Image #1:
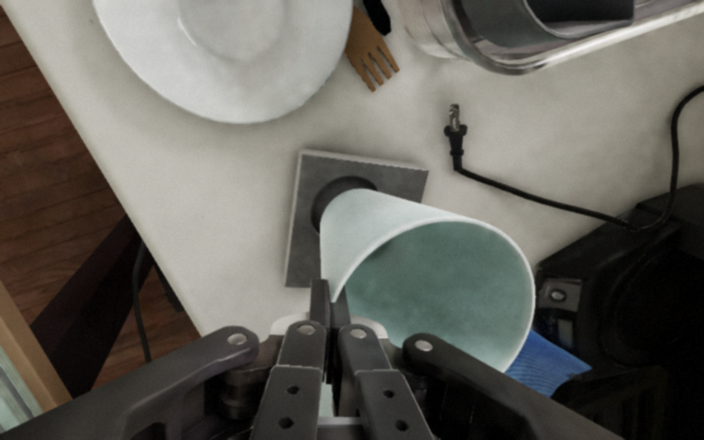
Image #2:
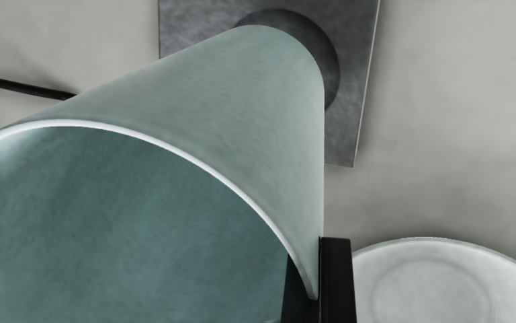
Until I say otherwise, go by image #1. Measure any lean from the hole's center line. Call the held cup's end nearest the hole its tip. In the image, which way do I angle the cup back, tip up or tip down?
Tip up
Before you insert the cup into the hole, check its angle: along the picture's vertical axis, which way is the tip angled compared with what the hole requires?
Down
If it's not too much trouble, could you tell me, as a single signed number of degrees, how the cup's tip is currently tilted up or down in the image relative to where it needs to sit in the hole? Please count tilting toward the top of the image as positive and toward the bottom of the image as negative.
-4.8°
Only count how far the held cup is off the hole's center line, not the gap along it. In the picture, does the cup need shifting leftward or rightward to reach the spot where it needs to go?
It needs shifting leftward.
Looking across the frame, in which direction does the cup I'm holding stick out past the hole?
To the right.
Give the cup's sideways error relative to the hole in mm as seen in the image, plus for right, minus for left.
+0.9 mm
